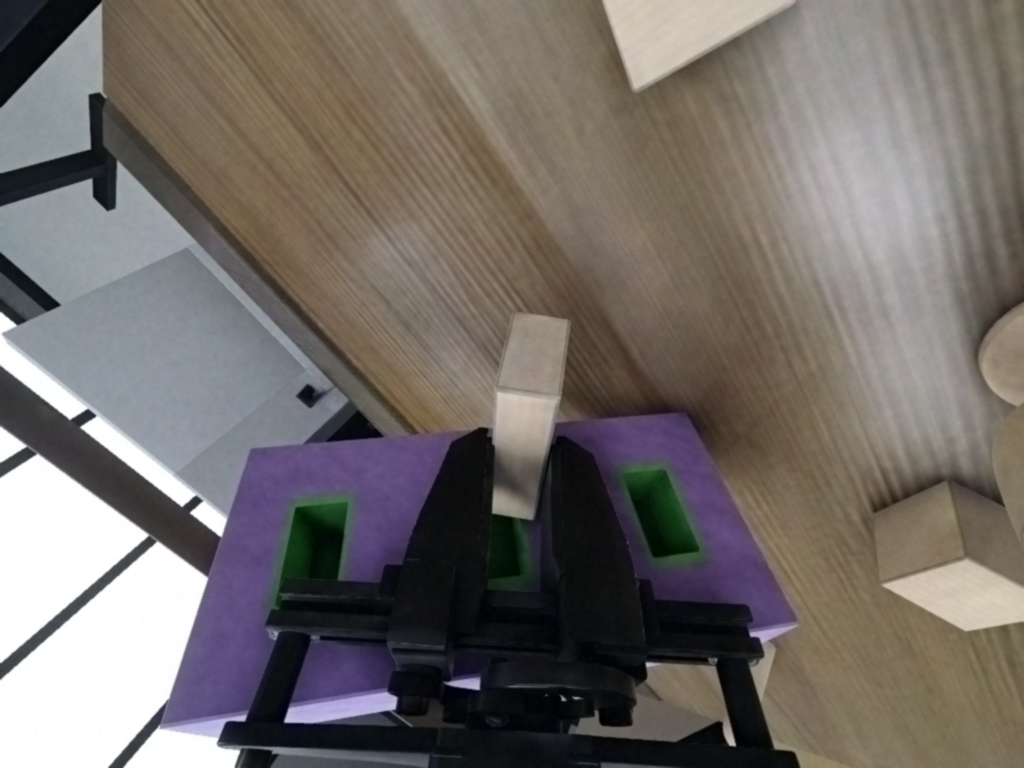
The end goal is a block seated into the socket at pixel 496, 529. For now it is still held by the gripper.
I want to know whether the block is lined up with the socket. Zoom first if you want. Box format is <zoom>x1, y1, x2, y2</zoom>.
<zoom>330, 290, 650, 610</zoom>
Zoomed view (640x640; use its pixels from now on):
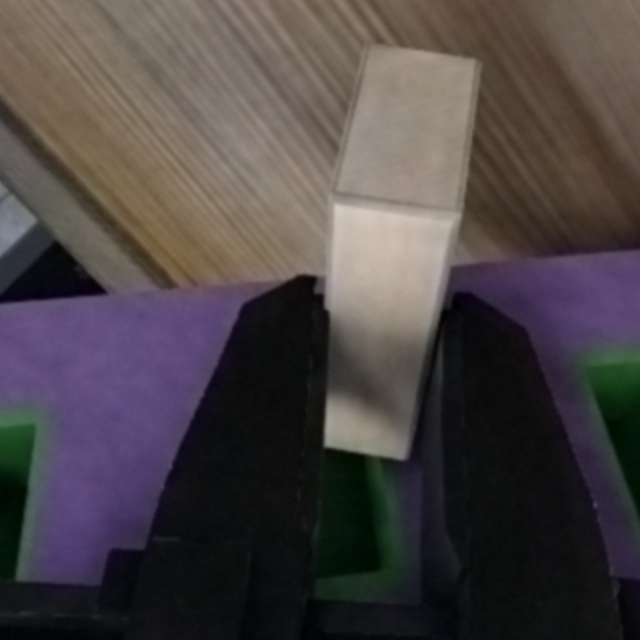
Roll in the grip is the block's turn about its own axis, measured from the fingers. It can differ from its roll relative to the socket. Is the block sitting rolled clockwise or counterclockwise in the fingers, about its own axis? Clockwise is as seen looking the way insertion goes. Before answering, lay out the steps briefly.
Across its leading end, its midline runs from (334, 371) to (419, 385)
Square in the fingers, that would run from (333, 375) to (420, 381)
So it's rolled about 7° clockwise
=> Clockwise
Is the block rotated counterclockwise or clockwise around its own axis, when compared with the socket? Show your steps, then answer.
Across its leading end, its midline runs from (334, 371) to (419, 385)
Matched to the socket, that would run from (333, 382) to (419, 374)
So it's rolled about 17° clockwise
=> Clockwise
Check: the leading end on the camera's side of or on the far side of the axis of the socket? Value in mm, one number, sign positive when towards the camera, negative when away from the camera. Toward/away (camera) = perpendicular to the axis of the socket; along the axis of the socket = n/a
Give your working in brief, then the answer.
Leading end at (376, 378), socket at (332, 478)
Gap along the axis ≈ 0.4 mm
Pushed straight in, it lands at (376, 379)
Its miss has a component of 101.9 px away from the camera
Scale that way ≈ 5.52 px/mm
Offset = 101.9 / 5.52 = 18.5 mm
=> -18.5
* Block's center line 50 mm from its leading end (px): (402, 181)
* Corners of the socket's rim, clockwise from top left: (274, 399), (369, 389), (398, 568), (289, 582)
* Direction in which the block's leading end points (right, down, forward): [-0.06, 0.68, 0.73]
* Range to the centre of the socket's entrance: 14.3 cm
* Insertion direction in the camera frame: [-0.05, 0.68, 0.73]
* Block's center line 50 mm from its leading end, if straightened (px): (400, 181)
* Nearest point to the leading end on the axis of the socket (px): (332, 477)
